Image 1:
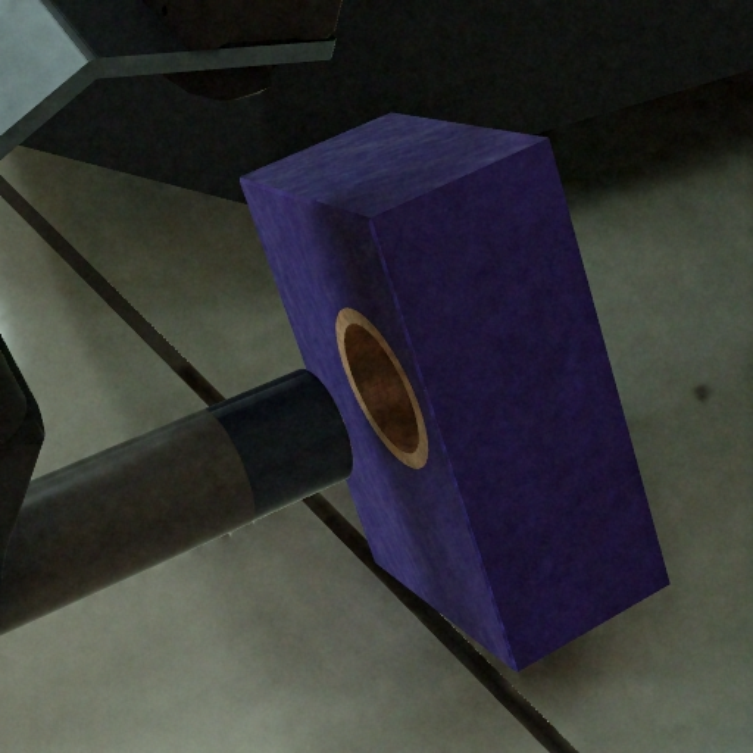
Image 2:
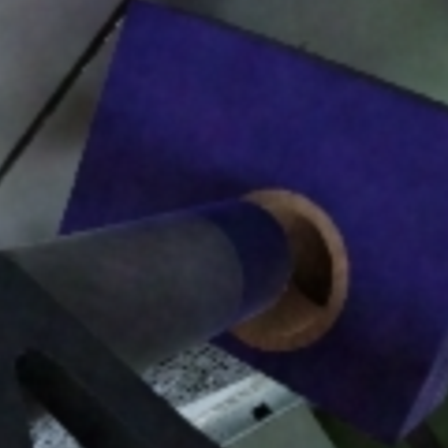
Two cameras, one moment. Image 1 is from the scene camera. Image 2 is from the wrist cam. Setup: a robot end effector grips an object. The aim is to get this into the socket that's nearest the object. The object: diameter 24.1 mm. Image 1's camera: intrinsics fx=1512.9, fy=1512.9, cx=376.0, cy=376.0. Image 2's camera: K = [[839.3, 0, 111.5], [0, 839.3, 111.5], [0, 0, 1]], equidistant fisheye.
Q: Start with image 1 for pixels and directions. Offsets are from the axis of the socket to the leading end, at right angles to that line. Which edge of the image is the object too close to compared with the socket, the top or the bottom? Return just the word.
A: bottom

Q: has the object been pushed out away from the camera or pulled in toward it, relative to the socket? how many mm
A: pushed out away from the camera, 4.2 mm

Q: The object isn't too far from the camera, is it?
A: Yes, it is.

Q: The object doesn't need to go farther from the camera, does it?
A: No, it doesn't.

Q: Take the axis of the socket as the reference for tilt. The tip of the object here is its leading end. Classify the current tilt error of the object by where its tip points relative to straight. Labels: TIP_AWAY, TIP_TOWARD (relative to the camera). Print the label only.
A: TIP_AWAY

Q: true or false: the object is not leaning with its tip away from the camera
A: false

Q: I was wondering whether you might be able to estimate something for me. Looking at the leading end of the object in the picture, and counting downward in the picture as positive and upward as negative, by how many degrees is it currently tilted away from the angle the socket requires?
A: +3°

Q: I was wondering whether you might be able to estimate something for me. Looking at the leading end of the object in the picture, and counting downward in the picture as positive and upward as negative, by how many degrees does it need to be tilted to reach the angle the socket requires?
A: -3°
